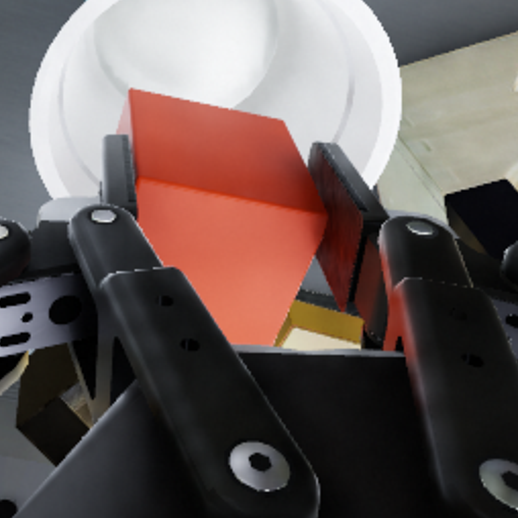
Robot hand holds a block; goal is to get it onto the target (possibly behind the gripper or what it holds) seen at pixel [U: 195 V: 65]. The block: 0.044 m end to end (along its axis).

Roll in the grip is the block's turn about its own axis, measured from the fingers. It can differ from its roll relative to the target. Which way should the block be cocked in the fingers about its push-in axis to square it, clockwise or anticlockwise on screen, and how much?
anticlockwise, 11°

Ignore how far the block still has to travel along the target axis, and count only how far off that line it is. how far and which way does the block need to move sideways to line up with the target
11.5 mm right

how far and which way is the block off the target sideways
11.5 mm left

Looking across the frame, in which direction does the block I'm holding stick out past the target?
To the left.

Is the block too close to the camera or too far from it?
Too far

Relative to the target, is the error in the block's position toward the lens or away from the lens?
Away from the lens
